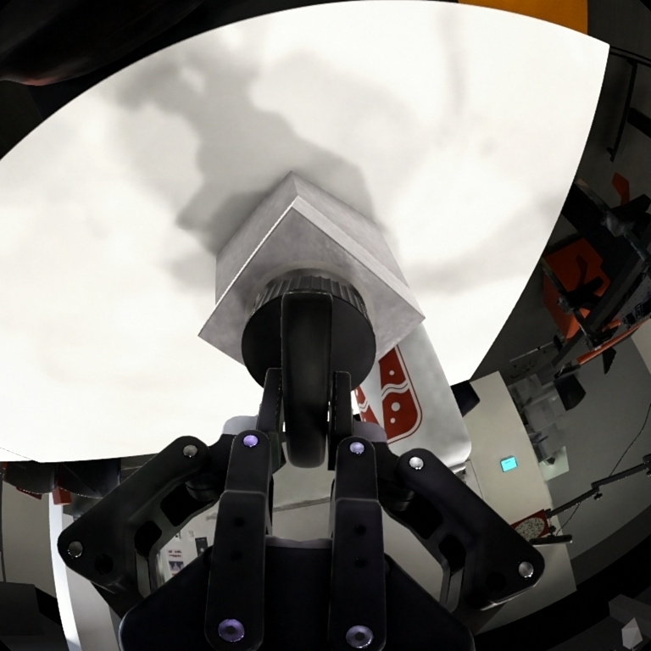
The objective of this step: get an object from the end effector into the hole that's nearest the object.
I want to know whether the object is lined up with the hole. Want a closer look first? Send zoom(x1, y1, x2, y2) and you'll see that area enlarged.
zoom(170, 210, 490, 530)
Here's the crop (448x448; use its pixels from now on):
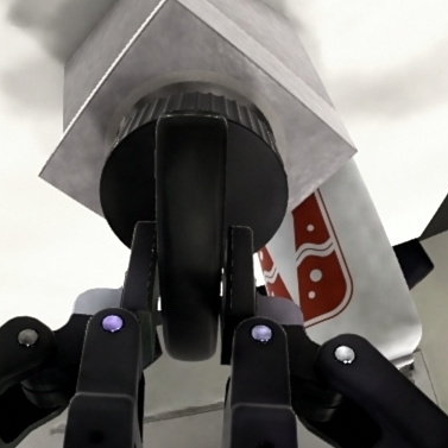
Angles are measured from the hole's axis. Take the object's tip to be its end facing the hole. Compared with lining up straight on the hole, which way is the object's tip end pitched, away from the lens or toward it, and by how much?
Away from the lens, 3°
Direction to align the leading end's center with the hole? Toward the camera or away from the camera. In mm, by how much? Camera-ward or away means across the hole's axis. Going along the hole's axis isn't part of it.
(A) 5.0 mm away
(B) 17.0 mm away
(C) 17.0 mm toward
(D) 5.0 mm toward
A
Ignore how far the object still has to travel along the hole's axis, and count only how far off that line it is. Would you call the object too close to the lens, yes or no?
Yes
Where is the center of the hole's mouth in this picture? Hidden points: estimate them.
(195, 157)
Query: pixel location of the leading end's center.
(194, 171)
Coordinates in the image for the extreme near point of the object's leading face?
(201, 90)
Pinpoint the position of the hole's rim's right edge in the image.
(275, 163)
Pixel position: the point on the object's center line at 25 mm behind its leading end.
(193, 206)
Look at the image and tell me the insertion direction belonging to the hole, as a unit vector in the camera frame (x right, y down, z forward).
[0.00, -0.53, 0.85]
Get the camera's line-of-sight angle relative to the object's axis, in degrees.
30
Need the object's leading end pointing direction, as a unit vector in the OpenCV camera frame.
[-0.02, -0.48, 0.88]
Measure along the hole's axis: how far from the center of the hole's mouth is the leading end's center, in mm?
18.9 mm
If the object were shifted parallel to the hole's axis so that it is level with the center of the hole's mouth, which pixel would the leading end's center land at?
(196, 147)
